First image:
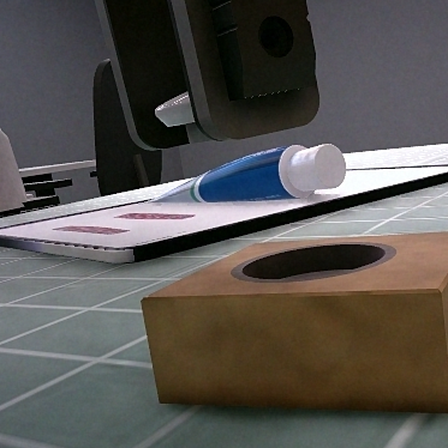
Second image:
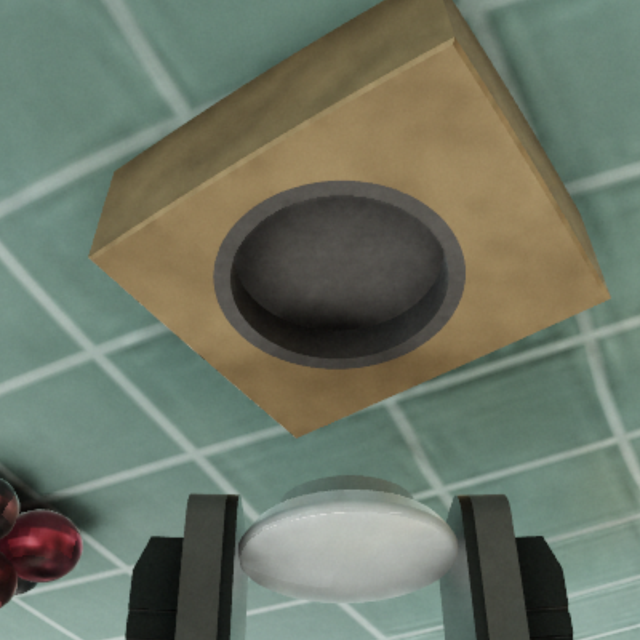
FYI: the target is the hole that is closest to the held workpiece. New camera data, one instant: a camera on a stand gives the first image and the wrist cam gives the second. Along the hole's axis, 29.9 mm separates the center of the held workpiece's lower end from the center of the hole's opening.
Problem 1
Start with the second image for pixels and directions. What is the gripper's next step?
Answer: Swing the held workpiece's tail end 4° toward the camera, pivoting on its leading end. Move the held workpiece 14.8 mm toward the camera. Then push it straight in.
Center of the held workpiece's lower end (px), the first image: (236, 133)
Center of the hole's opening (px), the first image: (313, 260)
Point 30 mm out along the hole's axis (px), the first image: (296, 126)
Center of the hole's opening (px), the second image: (339, 284)
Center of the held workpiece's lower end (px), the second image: (346, 510)
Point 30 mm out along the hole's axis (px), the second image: (345, 446)
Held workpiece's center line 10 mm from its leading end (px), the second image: (348, 576)
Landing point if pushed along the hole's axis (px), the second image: (340, 352)
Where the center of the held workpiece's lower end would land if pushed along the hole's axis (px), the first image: (257, 275)

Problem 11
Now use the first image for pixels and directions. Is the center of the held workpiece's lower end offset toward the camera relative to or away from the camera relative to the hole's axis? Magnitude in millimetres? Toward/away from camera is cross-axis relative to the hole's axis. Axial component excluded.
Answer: Toward, 7.8 mm

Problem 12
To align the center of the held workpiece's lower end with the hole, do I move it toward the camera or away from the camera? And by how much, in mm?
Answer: Away, 7.8 mm

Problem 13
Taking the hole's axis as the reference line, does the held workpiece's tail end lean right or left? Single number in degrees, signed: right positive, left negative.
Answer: -4
